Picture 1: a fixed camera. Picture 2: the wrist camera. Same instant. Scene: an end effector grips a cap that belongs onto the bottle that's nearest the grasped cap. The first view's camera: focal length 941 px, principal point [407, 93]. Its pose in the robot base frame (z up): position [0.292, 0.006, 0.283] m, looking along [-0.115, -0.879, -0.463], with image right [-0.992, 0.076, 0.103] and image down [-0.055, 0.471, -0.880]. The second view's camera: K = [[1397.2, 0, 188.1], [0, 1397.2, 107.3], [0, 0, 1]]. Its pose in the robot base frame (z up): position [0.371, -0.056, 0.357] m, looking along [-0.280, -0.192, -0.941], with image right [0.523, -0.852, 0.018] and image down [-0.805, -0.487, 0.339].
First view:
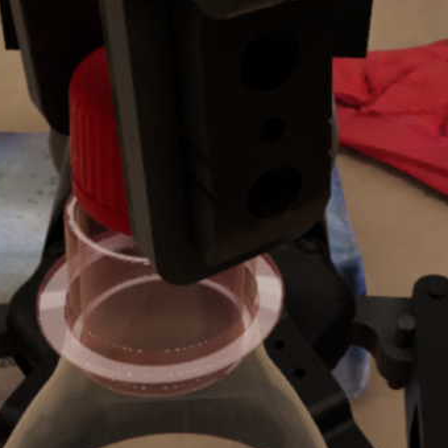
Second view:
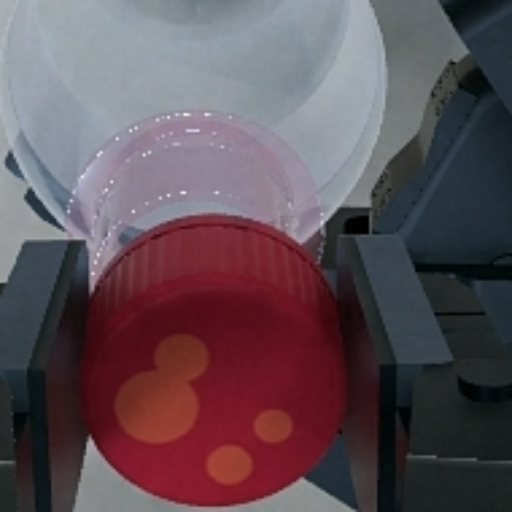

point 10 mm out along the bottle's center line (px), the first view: [162, 138]
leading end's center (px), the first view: [188, 176]
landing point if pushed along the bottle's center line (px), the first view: [188, 188]
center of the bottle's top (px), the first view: [164, 204]
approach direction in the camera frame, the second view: [-0.02, -0.34, 0.94]
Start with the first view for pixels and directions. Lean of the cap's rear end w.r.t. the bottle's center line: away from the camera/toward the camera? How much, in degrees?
1° toward
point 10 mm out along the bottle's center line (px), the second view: [197, 329]
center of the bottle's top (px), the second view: [195, 287]
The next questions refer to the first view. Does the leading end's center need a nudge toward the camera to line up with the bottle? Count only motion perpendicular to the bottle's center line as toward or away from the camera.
yes
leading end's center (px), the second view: [212, 327]
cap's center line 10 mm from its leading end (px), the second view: [214, 372]
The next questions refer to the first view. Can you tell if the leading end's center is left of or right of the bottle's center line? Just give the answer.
right
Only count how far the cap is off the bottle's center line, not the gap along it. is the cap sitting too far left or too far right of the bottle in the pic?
too far right
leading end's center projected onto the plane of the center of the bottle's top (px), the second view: [211, 319]
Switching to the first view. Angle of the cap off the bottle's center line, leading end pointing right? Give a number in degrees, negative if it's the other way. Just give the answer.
-1
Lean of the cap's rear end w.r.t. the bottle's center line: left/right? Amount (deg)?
1° right
